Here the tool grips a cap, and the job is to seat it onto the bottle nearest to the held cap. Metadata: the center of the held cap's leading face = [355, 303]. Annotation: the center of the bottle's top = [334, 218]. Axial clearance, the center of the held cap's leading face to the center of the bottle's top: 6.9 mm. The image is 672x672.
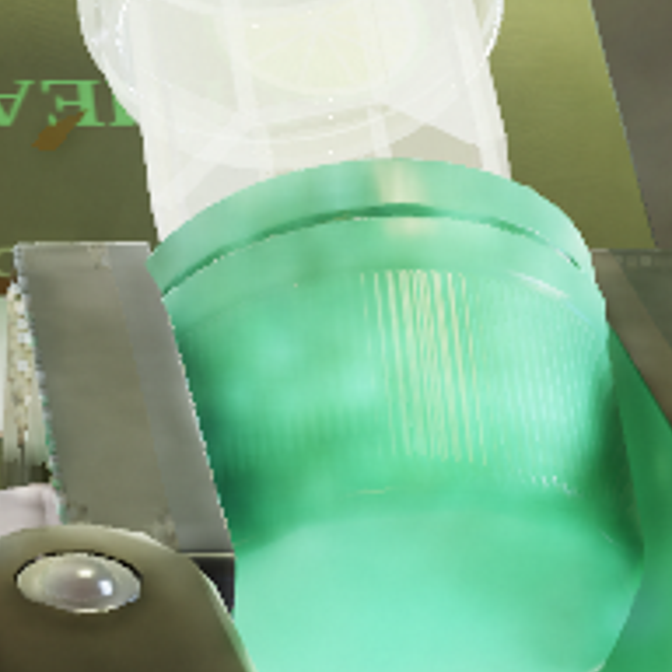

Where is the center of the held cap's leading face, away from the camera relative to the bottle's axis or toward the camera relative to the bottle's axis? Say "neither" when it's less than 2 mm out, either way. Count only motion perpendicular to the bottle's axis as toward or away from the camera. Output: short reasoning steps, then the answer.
Leading end at [355, 303], bottle at [334, 218]
Gap along the axis ≈ 6.9 mm
Pushed straight on, it lands at [339, 213]
Its miss has a component of 4.2 px toward the camera
Scale that way ≈ 12.12 px/mm
Offset = 4.2 / 12.12 = 0.3 mm
Answer: neither
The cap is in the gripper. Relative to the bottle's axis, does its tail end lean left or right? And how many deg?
Left, 2 deg
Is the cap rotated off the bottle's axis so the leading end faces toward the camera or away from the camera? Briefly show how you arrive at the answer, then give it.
Leading end at [355, 303]
20 mm back along its center line: [397, 617]
If it were straight, that would be at [408, 596]
The difference has a component of 19.9 px away from the camera
At about 11.55 px/mm, that's 19.9 / 11.55 = 1.7 mm
Its tail end leans asin(1.7 / 20) = 5° that way, so its leading end points toward the camera
Answer: Toward
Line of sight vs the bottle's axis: 47 deg
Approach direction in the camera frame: [-0.01, -0.76, 0.65]
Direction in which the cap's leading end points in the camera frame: [0.00, -0.82, 0.58]
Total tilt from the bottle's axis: 5 deg
